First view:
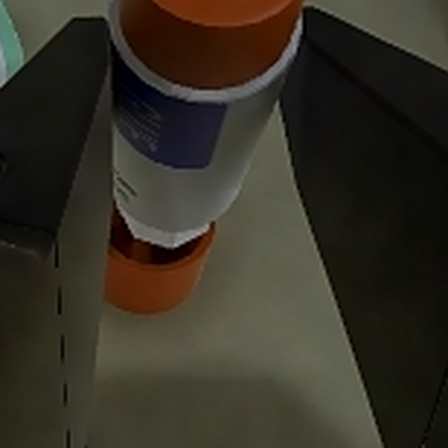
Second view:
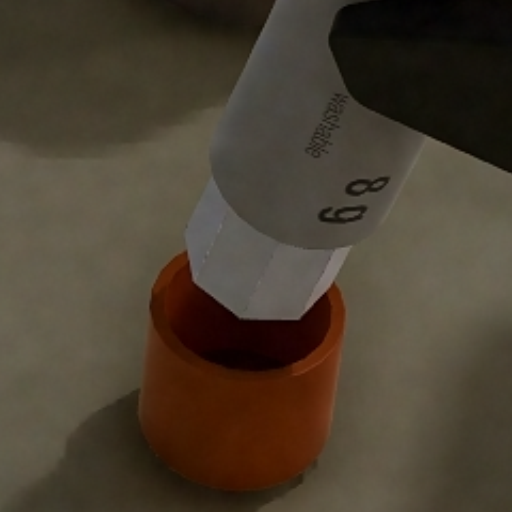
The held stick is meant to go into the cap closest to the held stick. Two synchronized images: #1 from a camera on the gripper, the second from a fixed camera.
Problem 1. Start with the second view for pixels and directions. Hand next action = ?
Tilt the held stick's top 12.0° left and 5.9° away from the camera, pivoting on its bottom. Move the held stick 1.5 mm toward the camera. Then slide it straight in.
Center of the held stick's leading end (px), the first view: (167, 200)
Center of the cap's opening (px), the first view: (154, 218)
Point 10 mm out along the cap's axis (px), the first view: (160, 188)
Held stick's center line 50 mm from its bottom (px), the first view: (194, 72)
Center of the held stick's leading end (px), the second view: (257, 258)
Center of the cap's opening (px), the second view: (248, 308)
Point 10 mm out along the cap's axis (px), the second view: (256, 245)
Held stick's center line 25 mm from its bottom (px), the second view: (324, 124)
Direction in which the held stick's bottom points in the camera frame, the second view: [-0.28, 0.60, 0.75]
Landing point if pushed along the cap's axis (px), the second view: (252, 298)
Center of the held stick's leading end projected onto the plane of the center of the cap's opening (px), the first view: (163, 219)
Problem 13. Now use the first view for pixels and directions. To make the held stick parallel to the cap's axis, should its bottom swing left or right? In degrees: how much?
Left, 0.5°
